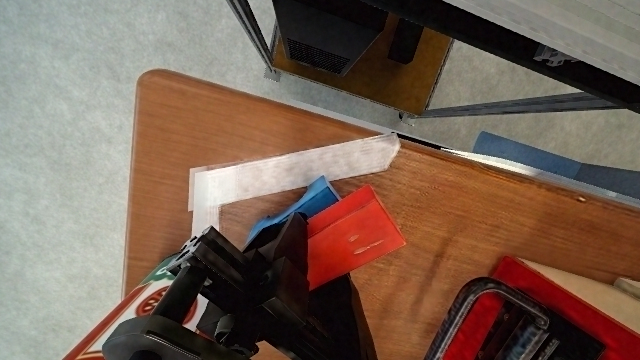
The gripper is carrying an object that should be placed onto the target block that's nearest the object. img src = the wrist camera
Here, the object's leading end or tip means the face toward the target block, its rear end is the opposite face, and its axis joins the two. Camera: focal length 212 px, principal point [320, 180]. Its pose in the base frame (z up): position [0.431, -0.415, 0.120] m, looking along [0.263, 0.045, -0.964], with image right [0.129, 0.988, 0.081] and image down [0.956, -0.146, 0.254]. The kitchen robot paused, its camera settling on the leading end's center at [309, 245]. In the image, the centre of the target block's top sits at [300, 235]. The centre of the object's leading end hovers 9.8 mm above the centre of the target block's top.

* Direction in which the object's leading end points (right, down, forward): [0.00, -0.42, 0.91]
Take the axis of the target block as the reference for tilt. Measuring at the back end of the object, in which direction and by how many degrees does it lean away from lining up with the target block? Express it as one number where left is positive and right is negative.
+5°
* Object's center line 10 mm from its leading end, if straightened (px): [309, 257]
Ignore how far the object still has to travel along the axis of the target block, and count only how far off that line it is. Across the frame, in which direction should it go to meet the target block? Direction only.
left
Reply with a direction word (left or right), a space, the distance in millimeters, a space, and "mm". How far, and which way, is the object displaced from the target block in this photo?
right 4 mm
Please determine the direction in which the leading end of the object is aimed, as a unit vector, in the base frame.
[-0.17, 0.10, -0.98]
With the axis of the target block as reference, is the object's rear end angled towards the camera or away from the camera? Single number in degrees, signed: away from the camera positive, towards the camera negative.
10
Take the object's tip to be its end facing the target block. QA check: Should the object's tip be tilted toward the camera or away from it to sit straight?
The tip should be tilted 10° away from the camera.
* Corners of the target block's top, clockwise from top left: [242, 247], [328, 185], [357, 224], [275, 281]
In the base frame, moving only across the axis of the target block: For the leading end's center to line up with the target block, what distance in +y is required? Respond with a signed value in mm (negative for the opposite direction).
-4
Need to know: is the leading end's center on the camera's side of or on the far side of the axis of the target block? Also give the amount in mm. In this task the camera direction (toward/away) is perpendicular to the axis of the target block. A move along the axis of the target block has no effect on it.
Far side, 1 mm
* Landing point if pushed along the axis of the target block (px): [308, 236]
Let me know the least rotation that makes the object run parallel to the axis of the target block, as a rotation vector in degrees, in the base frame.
[-6, -10, 0]
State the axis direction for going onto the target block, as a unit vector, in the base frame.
[0.00, 0.00, -1.00]
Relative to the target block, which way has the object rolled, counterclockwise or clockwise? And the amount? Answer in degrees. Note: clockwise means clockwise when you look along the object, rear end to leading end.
Clockwise, 1°
